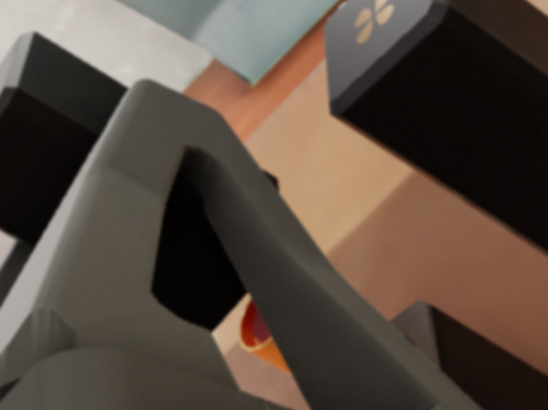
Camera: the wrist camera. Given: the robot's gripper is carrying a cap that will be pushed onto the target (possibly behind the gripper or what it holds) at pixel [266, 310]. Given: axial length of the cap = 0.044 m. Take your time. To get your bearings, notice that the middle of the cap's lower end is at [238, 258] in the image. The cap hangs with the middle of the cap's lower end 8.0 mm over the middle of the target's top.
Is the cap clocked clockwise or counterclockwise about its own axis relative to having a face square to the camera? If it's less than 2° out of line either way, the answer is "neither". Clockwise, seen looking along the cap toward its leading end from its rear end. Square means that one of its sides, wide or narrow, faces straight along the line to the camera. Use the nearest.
clockwise
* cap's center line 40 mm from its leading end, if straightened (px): [8, 123]
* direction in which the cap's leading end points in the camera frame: [0.83, 0.50, 0.23]
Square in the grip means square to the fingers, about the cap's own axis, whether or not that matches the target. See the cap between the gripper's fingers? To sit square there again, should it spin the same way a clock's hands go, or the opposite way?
It should spin the same way as a clock's hands, by 8°.
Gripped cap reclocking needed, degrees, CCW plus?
-8°
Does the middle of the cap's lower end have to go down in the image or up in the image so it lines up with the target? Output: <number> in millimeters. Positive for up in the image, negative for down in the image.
-5
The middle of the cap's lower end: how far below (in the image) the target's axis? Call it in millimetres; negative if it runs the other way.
-5
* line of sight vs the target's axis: 62°
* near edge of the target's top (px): [284, 321]
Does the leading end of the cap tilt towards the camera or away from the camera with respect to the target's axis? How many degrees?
towards, 5°
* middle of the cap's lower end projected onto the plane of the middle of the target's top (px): [280, 283]
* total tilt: 5°
